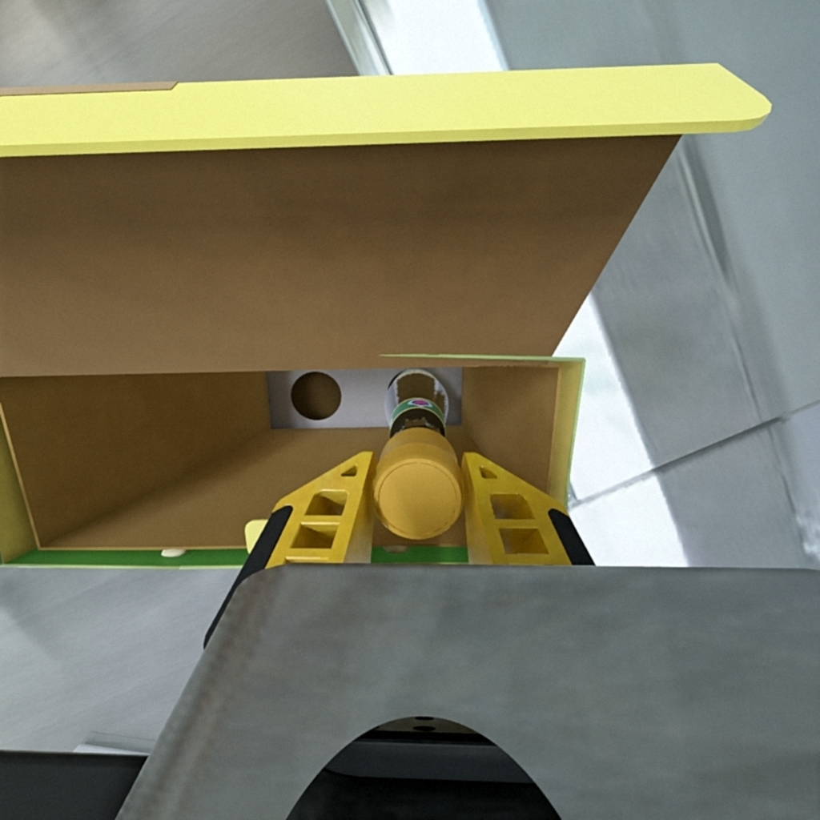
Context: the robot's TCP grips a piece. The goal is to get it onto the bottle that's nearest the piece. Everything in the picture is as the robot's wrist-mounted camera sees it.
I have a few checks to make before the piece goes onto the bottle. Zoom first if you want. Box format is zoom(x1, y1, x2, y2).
zoom(340, 370, 480, 510)
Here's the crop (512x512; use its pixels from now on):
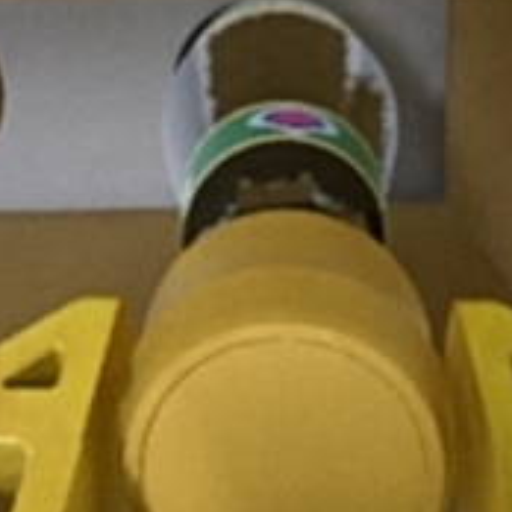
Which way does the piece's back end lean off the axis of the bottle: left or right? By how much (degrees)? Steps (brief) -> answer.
Leading end at (286, 344)
30 mm back along its center line: (283, 455)
If it were straight, that would be at (290, 452)
The difference has a component of 6.6 px left
At about 10.48 px/mm, that's 6.6 / 10.48 = 0.6 mm
Its back end leans asin(0.6 / 30) = 1° that way, so its leading end points right
Answer: 1° left
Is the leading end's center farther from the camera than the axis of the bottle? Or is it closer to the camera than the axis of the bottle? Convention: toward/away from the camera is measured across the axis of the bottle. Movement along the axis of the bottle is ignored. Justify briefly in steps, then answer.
Leading end at (286, 344), bottle at (286, 293)
Gap along the axis ≈ 25.7 mm
Pushed straight on, it lands at (284, 282)
Its miss has a component of 11.3 px closer to the camera
Scale that way ≈ 6.72 px/mm
Offset = 11.3 / 6.72 = 1.7 mm
Answer: Closer
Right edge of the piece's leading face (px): (427, 340)
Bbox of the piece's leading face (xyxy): [147, 209, 426, 472]
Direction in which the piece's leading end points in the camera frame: [0.03, -0.19, 0.98]
